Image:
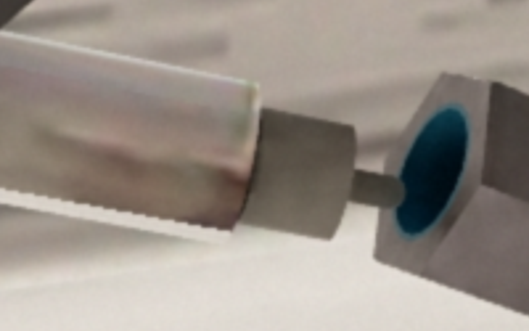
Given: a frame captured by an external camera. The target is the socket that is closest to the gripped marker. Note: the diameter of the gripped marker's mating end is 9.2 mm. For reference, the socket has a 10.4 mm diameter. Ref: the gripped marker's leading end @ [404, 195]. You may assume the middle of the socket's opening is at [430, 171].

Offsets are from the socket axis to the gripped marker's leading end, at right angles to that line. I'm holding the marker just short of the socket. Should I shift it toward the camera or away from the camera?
I should shift it toward the camera.
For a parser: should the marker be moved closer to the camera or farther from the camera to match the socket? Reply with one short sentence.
It should be moved closer to the camera.
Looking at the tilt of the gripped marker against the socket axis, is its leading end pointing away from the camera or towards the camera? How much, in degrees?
towards, 11°
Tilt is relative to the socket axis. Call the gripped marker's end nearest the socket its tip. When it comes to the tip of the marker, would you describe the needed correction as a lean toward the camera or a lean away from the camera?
Away
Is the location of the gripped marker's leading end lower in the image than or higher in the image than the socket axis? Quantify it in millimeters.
lower, 3 mm
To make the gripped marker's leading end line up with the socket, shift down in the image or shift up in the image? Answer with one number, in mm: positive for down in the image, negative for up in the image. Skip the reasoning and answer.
-3
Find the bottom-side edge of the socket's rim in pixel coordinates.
[406, 233]
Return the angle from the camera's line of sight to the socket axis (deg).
65°
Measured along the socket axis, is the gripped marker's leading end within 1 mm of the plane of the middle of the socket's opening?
yes
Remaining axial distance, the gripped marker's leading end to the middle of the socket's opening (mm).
1 mm
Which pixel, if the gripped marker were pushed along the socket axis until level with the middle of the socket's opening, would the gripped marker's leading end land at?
[410, 197]
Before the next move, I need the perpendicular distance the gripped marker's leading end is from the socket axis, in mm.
3 mm
